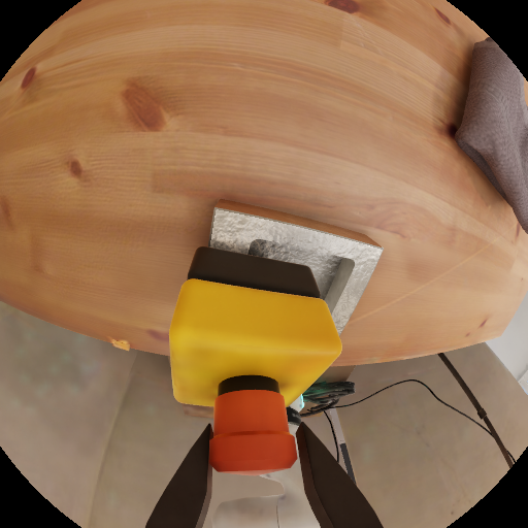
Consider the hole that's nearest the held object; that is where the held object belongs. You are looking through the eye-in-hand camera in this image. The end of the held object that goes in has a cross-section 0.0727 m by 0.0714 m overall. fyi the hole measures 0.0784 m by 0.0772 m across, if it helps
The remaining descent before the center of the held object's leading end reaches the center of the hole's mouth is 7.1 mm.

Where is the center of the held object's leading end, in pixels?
(244, 296)

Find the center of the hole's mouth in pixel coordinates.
(292, 296)

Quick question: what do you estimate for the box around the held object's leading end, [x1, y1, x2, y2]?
[190, 243, 311, 332]

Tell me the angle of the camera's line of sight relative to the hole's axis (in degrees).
37 degrees

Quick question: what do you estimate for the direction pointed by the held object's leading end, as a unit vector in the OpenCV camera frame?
[-0.06, -0.58, 0.81]

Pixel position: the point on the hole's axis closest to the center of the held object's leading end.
(293, 302)

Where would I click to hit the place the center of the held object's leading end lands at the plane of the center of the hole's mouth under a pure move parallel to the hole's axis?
(244, 290)

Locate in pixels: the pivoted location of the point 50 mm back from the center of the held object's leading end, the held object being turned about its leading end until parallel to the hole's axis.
(244, 352)

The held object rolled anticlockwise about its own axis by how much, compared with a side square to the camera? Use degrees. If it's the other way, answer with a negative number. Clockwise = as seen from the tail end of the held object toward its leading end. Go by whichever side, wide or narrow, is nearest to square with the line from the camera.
-12

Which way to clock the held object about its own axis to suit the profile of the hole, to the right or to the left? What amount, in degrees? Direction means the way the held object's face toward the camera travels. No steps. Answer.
Left, 1 degree

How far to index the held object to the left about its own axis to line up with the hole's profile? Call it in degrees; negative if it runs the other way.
1

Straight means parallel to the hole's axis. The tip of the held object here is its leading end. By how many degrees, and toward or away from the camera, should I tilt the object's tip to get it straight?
8 degrees, away from the camera.

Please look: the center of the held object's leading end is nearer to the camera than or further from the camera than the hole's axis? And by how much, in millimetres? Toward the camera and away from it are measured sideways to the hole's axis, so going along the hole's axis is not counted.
Nearer, 11.8 mm

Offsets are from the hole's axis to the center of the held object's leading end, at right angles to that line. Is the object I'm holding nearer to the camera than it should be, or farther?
It's nearer than it should be.

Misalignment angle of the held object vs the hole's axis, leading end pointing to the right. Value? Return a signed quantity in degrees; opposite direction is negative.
2

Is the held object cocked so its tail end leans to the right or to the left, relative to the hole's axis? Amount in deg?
Left, 2 degrees
